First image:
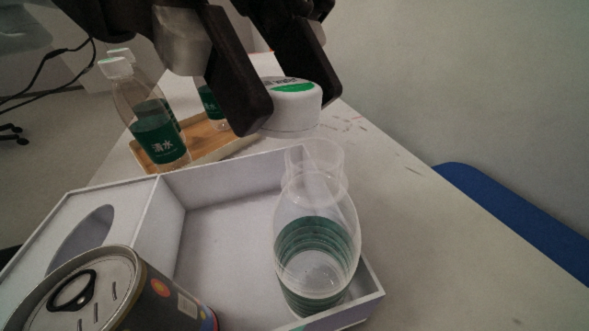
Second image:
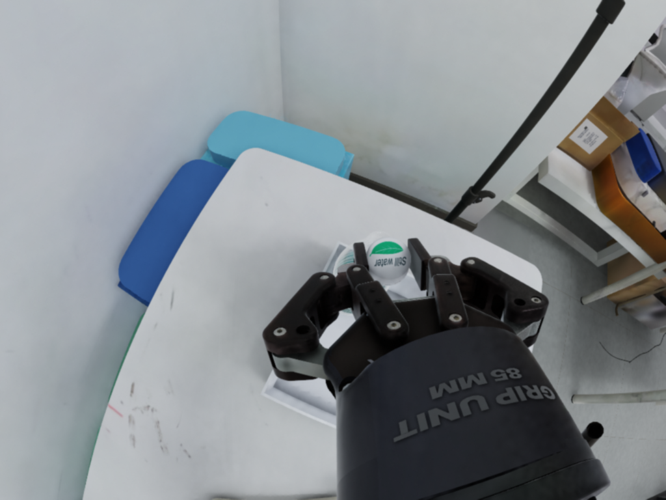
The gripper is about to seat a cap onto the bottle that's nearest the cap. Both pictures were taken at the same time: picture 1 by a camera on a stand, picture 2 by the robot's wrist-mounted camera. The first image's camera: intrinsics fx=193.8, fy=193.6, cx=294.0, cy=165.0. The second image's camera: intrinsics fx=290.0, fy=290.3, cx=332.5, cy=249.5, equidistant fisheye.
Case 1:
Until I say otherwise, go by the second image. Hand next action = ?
Tilt the cap's upper end 10° right, pivoting on its bottom. Shift the cap 1.5 mm left and 18.4 mm up in the image. Then push it straight on.
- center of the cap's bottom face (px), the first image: x=282, y=122
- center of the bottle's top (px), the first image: x=314, y=152
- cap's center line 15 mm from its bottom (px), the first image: x=284, y=87
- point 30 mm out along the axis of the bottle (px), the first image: x=314, y=79
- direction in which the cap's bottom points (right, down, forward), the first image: [-0.07, 0.81, 0.58]
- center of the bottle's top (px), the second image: x=380, y=245
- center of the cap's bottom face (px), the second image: x=386, y=264
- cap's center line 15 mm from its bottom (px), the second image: x=388, y=257
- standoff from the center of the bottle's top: 8.2 mm
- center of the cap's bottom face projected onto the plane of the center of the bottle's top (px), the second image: x=384, y=267
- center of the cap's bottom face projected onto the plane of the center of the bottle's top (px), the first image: x=284, y=137
